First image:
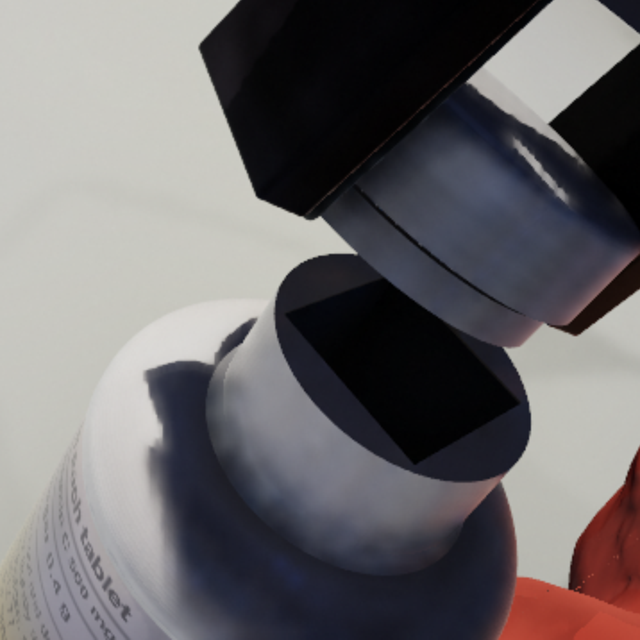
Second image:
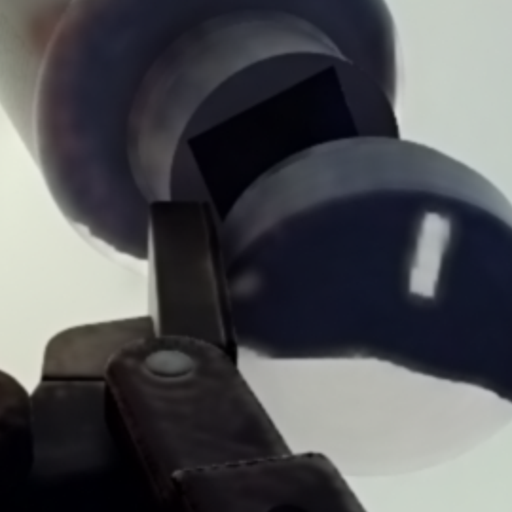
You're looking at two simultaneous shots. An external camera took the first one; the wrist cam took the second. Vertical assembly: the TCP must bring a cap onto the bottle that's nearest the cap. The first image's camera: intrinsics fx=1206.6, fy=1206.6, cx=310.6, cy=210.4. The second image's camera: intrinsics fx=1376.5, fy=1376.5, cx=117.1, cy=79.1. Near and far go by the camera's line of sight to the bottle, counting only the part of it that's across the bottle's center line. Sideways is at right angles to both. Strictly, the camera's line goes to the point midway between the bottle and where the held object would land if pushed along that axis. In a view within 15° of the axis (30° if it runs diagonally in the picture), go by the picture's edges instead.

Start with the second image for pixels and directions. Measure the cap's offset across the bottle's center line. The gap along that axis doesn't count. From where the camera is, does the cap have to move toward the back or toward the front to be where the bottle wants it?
front
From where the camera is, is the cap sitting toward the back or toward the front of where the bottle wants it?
back
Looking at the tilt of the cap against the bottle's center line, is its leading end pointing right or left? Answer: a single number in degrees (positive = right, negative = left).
16
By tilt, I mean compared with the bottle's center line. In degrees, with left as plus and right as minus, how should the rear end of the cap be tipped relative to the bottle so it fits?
-16°
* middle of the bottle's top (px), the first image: (406, 359)
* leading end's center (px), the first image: (398, 221)
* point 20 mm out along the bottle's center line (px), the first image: (504, 230)
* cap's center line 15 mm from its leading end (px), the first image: (494, 115)
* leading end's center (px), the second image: (359, 266)
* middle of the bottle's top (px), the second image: (287, 169)
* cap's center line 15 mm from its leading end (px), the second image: (380, 340)
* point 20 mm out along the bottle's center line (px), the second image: (355, 237)
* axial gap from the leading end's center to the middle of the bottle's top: 12 mm
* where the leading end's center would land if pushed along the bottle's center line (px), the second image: (318, 223)
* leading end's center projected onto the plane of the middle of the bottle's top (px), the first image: (343, 299)
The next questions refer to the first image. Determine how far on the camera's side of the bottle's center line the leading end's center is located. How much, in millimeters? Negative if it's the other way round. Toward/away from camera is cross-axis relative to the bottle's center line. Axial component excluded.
-2
